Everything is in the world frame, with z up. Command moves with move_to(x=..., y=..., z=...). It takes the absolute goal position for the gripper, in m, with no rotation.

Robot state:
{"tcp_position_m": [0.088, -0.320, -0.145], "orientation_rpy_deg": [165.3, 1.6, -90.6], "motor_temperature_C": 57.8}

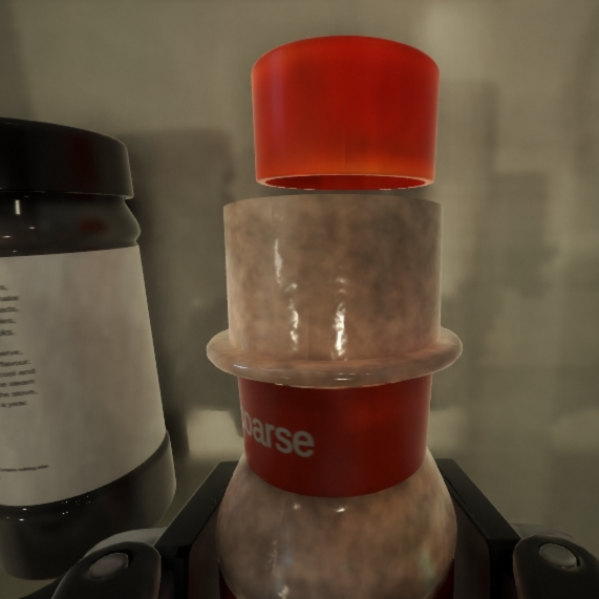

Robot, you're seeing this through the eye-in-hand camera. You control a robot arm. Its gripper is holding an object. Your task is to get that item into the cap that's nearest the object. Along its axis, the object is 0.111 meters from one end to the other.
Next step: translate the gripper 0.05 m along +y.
move_to(x=0.088, y=-0.270, z=-0.145)
